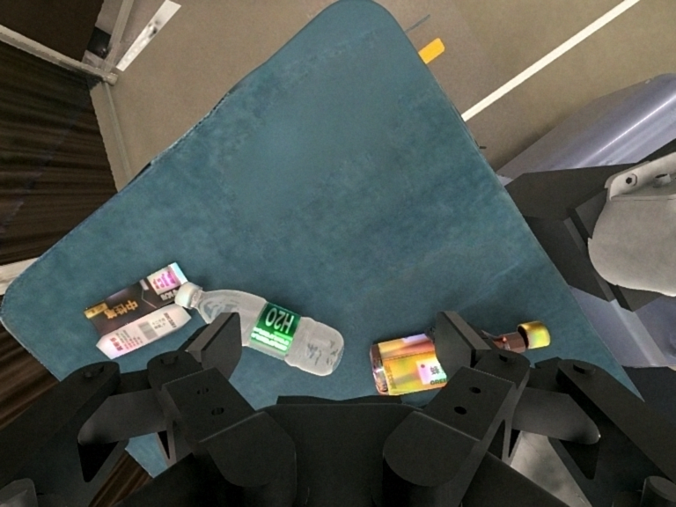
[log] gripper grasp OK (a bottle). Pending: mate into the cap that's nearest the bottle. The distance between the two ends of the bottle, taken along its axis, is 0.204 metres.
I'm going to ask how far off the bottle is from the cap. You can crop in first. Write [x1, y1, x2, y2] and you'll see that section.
[450, 300, 550, 400]
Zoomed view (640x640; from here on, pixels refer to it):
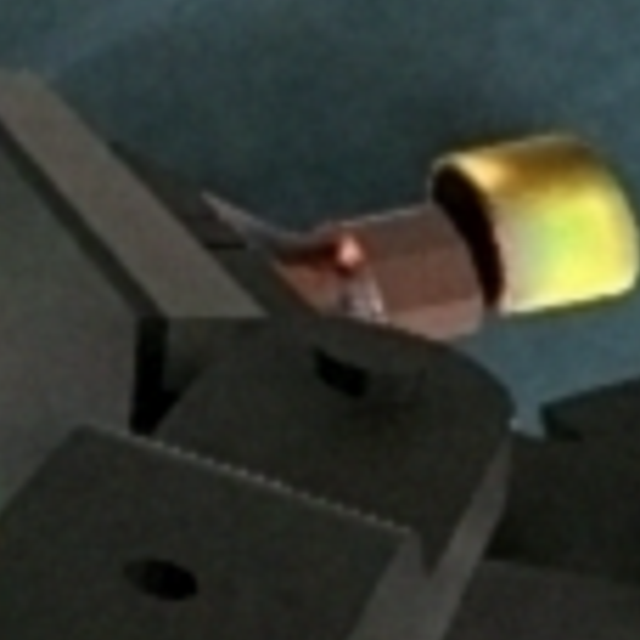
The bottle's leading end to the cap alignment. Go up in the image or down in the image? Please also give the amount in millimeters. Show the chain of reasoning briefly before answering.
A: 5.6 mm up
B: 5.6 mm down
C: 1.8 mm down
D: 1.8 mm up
Leading end at (448,267), cap at (466,235)
Gap along the axis ≈ 3.5 mm
Pushed straight in, it lands at (464,264)
Its miss has a component of 28.6 px down in the image
Scale that way ≈ 5.09 px/mm
Offset = 28.6 / 5.09 = 5.6 mm
So: A
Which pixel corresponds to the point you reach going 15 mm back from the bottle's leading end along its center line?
(377,281)
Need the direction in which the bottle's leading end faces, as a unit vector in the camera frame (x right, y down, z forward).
[0.97, -0.22, -0.06]
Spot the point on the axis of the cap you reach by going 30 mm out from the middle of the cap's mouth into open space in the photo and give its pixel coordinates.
(323,262)
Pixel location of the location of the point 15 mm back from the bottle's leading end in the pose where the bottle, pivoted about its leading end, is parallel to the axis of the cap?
(377,281)
